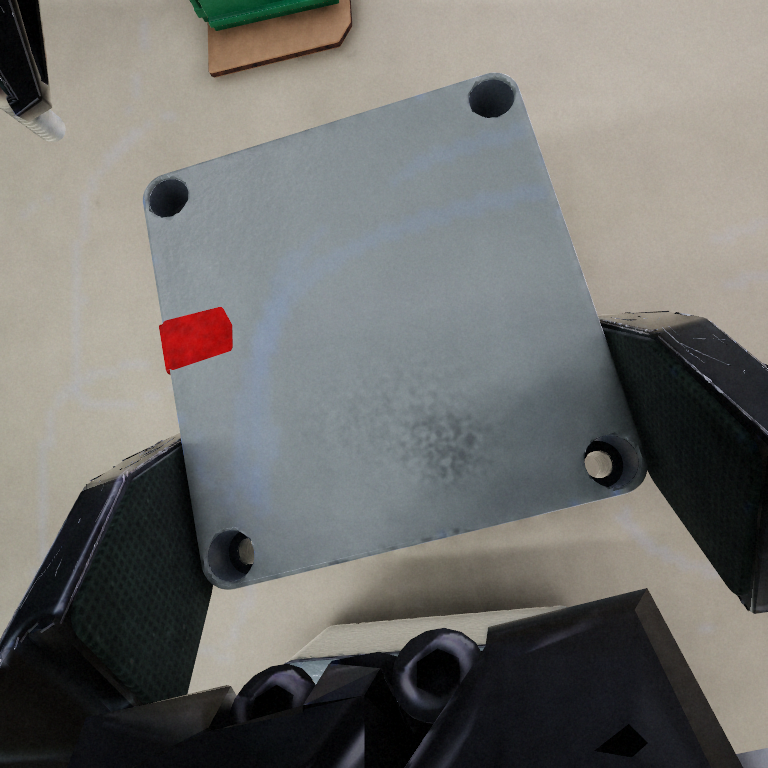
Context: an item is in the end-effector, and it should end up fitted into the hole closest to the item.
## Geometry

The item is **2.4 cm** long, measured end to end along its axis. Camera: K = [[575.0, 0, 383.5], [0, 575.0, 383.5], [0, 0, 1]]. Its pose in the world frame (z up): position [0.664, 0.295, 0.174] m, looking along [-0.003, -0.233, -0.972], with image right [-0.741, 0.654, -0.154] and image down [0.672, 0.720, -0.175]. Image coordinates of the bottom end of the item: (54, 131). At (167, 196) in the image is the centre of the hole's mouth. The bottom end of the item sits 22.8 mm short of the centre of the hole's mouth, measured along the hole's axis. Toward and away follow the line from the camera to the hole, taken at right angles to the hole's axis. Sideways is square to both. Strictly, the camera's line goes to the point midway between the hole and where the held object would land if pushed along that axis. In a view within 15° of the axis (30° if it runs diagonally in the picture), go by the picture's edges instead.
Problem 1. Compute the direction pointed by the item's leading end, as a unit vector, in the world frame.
[0.00, -0.21, -0.98]
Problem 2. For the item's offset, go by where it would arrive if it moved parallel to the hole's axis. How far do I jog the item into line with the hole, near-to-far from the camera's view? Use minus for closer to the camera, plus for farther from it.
-3.7 mm
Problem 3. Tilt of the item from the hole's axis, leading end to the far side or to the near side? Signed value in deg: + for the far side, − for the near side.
12
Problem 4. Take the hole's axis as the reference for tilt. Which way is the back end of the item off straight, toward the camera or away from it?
Toward the camera, by 12°.
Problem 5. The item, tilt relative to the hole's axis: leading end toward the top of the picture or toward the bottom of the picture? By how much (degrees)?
Up, 1°
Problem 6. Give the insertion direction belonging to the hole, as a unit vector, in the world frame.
[0.00, 0.00, -1.00]
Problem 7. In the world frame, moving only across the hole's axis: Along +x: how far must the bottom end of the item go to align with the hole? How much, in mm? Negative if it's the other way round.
-4.8
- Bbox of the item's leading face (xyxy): [41, 117, 68, 145]
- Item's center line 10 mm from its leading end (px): (11, 97)
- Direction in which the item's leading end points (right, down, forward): [0.02, 0.02, 1.00]
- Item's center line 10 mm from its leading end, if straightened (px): (2, 87)
